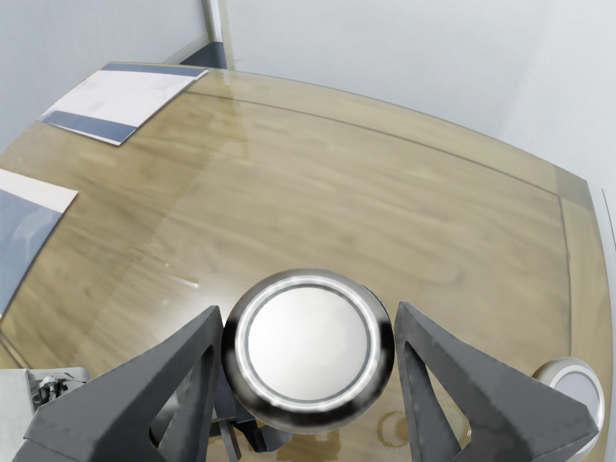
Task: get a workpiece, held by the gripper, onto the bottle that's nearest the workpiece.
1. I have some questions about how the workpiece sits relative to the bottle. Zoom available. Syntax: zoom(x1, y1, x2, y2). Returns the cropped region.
zoom(150, 132, 480, 462)
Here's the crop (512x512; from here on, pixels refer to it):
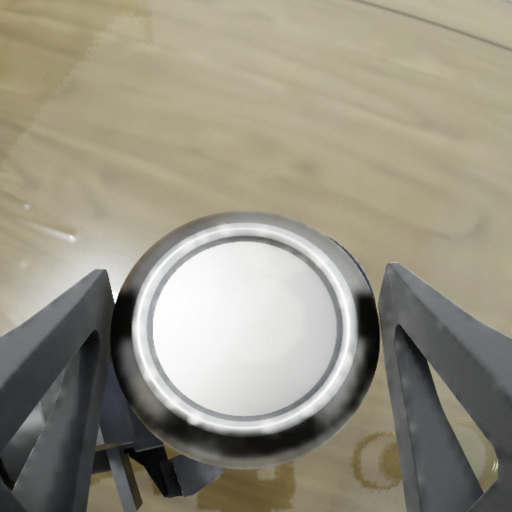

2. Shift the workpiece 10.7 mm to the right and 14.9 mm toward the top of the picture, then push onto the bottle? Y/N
Yes. It's already straight, so go ahead.

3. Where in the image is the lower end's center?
[245, 337]

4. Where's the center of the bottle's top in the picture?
[280, 309]

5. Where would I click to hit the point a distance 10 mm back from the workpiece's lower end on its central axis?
[244, 327]

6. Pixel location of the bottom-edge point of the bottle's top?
[283, 407]

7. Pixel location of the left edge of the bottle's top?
[181, 308]

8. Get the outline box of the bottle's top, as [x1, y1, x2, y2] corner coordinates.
[182, 222, 376, 406]

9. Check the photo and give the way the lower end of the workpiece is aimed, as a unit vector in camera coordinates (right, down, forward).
[0.01, 0.57, 0.82]

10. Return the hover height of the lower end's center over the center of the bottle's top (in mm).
26.1 mm

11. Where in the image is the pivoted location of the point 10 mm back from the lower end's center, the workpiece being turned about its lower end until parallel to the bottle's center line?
[245, 327]

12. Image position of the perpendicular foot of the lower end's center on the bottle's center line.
[287, 280]

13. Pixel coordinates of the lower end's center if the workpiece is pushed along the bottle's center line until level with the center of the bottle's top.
[245, 357]
